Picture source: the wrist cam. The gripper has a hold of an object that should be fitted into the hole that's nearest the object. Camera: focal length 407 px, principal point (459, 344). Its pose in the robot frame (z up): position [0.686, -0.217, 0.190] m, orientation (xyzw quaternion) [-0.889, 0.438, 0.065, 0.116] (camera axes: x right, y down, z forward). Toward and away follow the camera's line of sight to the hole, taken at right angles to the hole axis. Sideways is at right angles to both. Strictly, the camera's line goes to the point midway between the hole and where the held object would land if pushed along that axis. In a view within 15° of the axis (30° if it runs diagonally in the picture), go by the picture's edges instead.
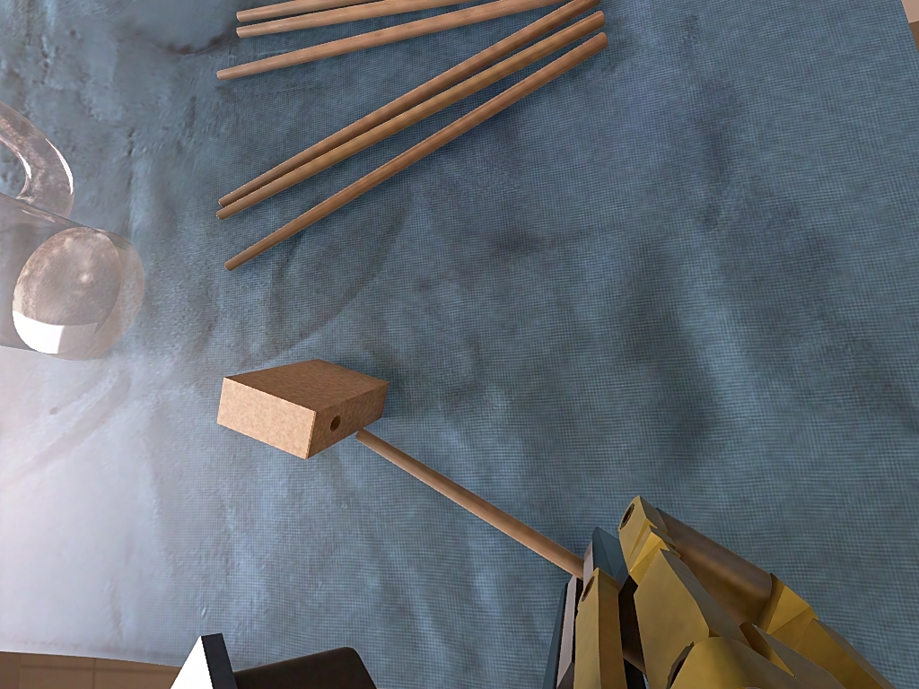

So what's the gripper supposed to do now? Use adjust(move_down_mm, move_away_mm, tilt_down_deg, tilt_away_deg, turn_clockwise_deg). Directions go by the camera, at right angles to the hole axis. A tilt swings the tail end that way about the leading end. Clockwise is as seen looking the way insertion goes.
adjust(-0.3, -8.7, -10, -9, 0)
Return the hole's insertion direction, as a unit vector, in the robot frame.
[-0.35, 0.94, 0.00]
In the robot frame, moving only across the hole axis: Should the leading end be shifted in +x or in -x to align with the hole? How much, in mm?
2 mm +x
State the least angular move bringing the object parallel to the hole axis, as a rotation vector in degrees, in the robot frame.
[-6, -2, 12]
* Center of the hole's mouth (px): (335, 423)
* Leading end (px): (358, 433)
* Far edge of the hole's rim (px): (339, 424)
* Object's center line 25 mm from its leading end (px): (410, 464)
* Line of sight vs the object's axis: 76°
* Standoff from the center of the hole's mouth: 7 mm
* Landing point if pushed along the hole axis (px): (344, 427)
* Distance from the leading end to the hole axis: 9 mm
